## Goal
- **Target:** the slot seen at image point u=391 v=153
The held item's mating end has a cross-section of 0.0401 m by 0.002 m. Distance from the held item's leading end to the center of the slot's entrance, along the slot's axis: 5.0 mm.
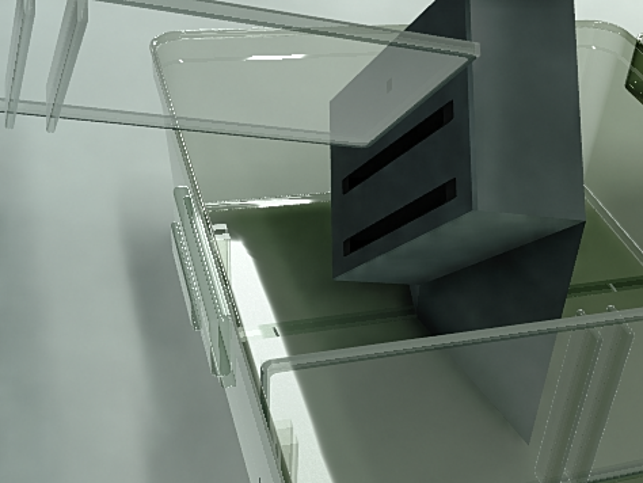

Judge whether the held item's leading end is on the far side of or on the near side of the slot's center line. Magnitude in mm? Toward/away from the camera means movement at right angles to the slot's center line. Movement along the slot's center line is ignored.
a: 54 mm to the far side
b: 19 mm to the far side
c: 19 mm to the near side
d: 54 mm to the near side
c
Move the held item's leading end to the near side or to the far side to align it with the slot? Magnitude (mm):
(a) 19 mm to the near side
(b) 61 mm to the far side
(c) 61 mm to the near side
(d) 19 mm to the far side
d
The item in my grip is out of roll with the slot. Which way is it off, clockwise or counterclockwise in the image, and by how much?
Counterclockwise, by 1.6°.
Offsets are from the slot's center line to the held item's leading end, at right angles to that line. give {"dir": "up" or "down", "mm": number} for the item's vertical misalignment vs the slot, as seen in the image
{"dir": "up", "mm": 9}
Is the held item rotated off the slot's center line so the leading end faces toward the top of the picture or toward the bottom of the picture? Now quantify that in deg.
up, 1.2°
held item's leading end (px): [417, 102]
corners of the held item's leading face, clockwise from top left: [366, 138], [479, 42], [480, 55], [367, 149]
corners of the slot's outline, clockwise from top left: [348, 176], [443, 107], [443, 124], [348, 190]
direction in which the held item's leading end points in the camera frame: [0.89, 0.01, 0.46]
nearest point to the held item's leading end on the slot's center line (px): [364, 149]
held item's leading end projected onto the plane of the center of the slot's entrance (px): [445, 106]
